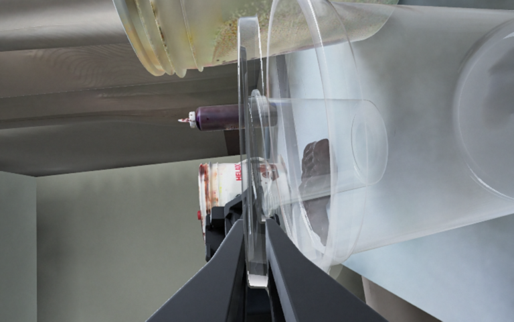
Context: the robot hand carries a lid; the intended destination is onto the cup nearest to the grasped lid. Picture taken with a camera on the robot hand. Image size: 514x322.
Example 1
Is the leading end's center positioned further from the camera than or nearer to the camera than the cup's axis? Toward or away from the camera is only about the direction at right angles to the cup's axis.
Further

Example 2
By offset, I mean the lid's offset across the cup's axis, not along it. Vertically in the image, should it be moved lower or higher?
Higher

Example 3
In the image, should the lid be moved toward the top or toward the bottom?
Top

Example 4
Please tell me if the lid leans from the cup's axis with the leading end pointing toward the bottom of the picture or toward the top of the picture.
Down

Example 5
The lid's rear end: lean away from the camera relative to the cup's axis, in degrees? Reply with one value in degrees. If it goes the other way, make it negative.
+3.6

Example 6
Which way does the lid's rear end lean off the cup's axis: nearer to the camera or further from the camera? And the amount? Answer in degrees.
3.6° further

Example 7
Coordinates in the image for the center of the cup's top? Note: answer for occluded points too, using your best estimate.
(287, 137)

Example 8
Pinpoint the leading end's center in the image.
(259, 153)

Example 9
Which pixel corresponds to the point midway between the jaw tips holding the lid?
(255, 231)

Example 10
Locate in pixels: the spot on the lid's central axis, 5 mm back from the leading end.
(249, 153)

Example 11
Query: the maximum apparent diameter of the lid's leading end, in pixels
277

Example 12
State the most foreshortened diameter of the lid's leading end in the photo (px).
9

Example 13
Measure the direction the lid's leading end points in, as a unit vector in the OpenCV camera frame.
[1.00, -0.04, 0.02]

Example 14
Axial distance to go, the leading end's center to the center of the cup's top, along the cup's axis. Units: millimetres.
11 mm

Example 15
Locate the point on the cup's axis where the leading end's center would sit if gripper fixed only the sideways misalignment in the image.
(263, 139)

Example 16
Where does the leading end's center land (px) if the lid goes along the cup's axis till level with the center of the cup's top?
(281, 151)

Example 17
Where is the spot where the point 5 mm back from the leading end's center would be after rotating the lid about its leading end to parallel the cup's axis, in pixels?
(249, 154)

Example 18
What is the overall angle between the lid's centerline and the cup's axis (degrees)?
5.4
